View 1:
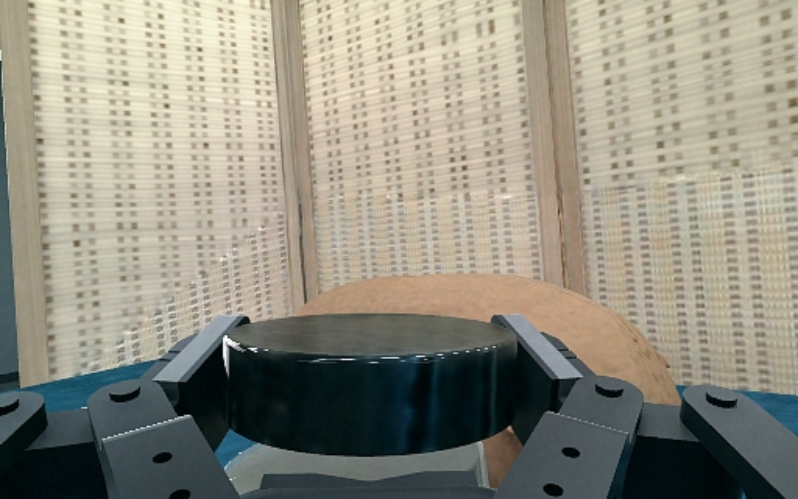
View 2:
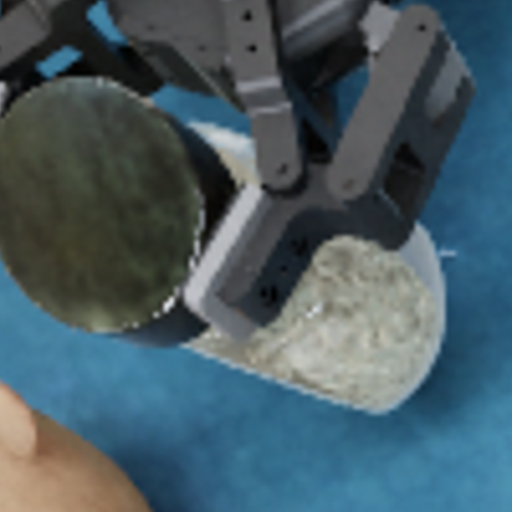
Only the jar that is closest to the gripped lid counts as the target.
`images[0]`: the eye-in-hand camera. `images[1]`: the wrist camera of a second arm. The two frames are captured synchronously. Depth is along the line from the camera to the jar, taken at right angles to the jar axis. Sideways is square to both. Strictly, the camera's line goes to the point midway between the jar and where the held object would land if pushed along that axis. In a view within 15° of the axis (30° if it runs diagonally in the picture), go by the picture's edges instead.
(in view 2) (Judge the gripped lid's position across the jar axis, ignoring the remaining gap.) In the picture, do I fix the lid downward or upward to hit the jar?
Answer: Fix it upward in the picture.
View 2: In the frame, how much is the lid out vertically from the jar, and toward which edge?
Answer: 2.9 mm, toward the bottom edge
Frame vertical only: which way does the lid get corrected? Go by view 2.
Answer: Toward the top
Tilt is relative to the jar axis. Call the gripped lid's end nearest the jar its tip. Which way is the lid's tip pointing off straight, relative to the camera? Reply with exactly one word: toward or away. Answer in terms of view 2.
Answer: toward
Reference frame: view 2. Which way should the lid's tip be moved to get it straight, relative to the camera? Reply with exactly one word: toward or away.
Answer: away
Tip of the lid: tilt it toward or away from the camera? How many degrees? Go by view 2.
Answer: Away, 5°
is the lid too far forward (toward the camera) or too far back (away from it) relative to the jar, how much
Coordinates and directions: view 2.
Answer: too far back, 4.6 mm
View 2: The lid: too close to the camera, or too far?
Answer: Too far
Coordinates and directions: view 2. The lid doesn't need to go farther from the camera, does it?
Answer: No, it doesn't.
